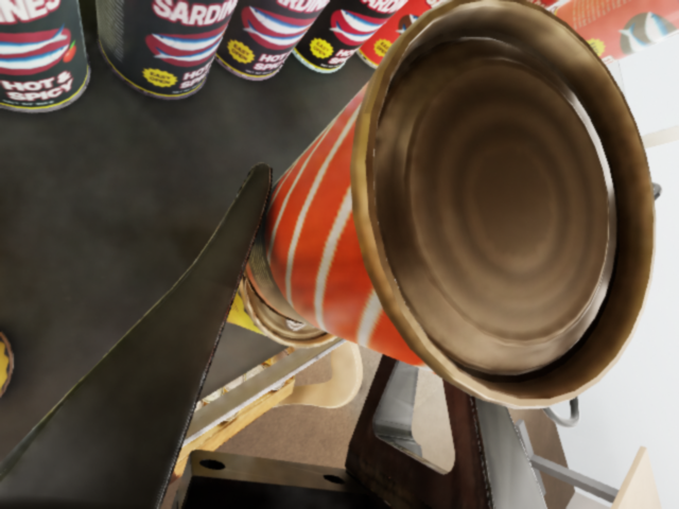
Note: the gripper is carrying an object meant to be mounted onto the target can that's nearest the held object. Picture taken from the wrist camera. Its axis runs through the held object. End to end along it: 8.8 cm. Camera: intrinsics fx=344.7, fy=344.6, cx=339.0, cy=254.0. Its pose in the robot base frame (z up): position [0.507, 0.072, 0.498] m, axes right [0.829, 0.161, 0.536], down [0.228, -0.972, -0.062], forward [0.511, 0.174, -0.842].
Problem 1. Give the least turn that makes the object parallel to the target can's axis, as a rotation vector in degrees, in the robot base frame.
[-2, 8, 0]

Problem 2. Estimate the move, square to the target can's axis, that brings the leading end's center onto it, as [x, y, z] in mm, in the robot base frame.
[4.1, -9.2, 0.0]

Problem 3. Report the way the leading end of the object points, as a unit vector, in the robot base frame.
[0.15, 0.03, -0.99]

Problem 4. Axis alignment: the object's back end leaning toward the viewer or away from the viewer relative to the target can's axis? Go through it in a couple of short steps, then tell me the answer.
Leading end at [315, 249]
50 mm back along its center line: [389, 232]
If it were straight, that would be at [414, 233]
The difference has a component of 23.8 px toward the viewer
At about 3.17 px/mm, that's 23.8 / 3.17 = 7.5 mm
Its back end leans asin(7.5 / 50) = 9° that way, so its leading end points away from the viewer
Final answer: Toward

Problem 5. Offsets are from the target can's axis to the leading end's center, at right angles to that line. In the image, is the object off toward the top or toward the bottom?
Top

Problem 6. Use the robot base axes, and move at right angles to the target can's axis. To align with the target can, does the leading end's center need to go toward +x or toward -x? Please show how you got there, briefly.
Move toward the bottom of the picture ≈ 9.9 mm, along [0.29, -0.96, 0.00]
Move away from the viewer ≈ 1.2 mm, along [0.96, 0.29, 0.00]
x: 9.9 × 0.29 + 1.2 × 0.96 = 4.0 mm
Final answer: +x

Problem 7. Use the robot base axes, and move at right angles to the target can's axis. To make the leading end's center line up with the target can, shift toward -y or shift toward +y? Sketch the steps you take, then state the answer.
Move toward the bottom of the picture ≈ 9.9 mm, along [0.29, -0.96, 0.00]
Move away from the viewer ≈ 1.2 mm, along [0.96, 0.29, 0.00]
y: 9.9 × -0.96 + 1.2 × 0.29 = -9.2 mm
Final answer: -y

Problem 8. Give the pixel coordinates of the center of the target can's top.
[311, 276]

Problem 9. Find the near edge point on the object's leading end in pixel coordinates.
[239, 254]

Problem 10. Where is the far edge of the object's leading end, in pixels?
[379, 244]

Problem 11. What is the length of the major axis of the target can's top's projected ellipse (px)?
142 px

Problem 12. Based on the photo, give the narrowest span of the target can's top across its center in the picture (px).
126 px

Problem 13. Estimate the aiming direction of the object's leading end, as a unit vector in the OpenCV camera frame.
[-0.40, 0.06, 0.91]

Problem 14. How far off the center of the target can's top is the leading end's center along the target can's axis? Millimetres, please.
7.2 mm
